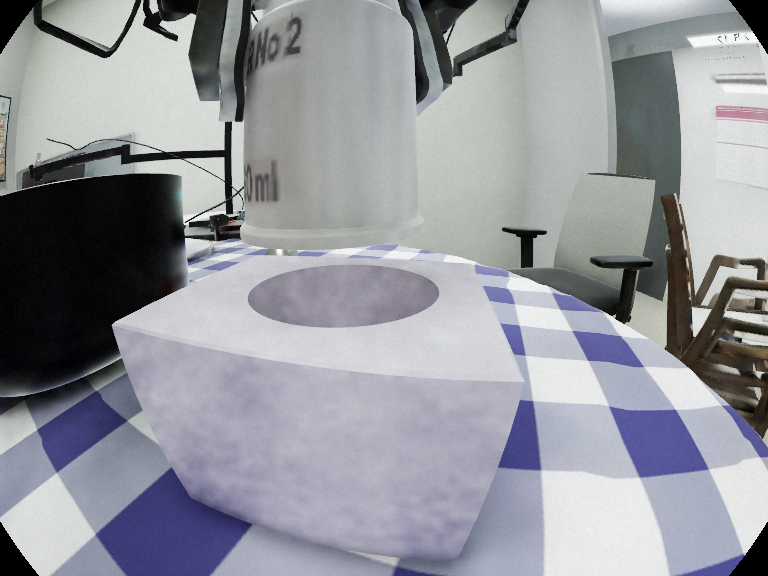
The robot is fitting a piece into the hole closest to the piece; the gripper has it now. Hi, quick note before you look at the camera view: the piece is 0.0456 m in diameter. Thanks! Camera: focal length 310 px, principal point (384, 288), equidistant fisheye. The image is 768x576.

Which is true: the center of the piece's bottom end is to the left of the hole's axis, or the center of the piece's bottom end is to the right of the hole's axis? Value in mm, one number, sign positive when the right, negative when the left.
-2.3
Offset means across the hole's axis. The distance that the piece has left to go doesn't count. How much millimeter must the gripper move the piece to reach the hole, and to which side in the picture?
2.3 mm to the right
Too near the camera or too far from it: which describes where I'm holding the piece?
Too far from it.
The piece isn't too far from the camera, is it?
Yes, it is.
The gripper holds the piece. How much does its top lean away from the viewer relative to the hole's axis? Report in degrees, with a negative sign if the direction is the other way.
-3
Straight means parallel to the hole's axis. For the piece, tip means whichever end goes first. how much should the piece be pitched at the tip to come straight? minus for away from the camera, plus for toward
+3°
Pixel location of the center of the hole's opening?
(343, 287)
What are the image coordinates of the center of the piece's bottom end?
(332, 227)
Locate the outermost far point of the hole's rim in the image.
(341, 264)
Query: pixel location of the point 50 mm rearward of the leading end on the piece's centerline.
(331, 36)
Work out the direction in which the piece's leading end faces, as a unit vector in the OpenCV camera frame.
[0.00, 0.93, 0.37]
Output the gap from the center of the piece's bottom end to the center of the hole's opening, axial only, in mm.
14.5 mm
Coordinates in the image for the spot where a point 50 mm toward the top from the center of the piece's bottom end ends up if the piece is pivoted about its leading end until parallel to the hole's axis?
(334, 41)
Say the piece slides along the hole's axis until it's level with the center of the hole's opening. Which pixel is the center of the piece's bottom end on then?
(334, 283)
